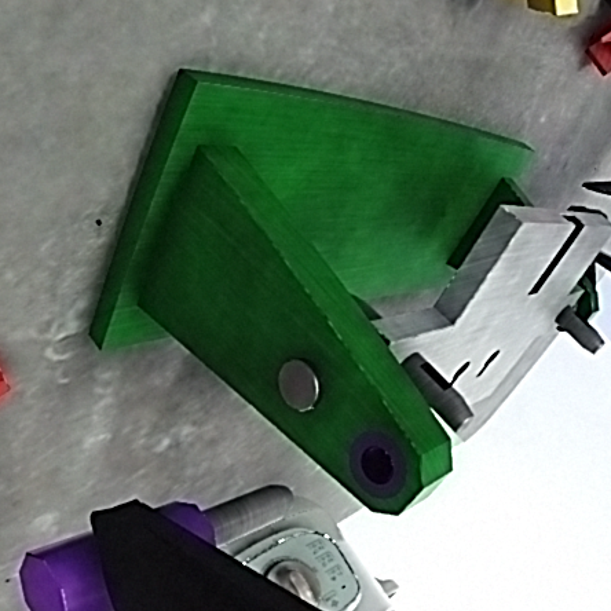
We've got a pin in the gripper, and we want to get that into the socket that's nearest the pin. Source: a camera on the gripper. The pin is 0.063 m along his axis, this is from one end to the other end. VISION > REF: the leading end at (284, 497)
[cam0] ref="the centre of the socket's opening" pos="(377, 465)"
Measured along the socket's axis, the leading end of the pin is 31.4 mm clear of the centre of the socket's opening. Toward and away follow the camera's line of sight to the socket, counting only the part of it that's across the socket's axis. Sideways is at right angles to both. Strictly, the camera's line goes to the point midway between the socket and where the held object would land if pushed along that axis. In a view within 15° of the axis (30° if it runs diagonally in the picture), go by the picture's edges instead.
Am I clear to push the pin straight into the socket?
Not yet. Swing the pin's tail end 7° to the far side, pivoting on its leading end. Move the pin 2.7 mm toward the bottom of the picture and 1.7 mm to the near side. Then slide it straight in.

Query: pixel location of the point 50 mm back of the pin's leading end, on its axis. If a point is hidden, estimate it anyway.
(104, 571)

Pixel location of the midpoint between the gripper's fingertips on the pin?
(88, 533)

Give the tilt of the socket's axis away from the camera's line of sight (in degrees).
41°

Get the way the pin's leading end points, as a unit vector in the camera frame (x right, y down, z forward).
[0.68, -0.17, 0.71]

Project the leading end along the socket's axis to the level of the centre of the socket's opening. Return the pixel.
(368, 458)
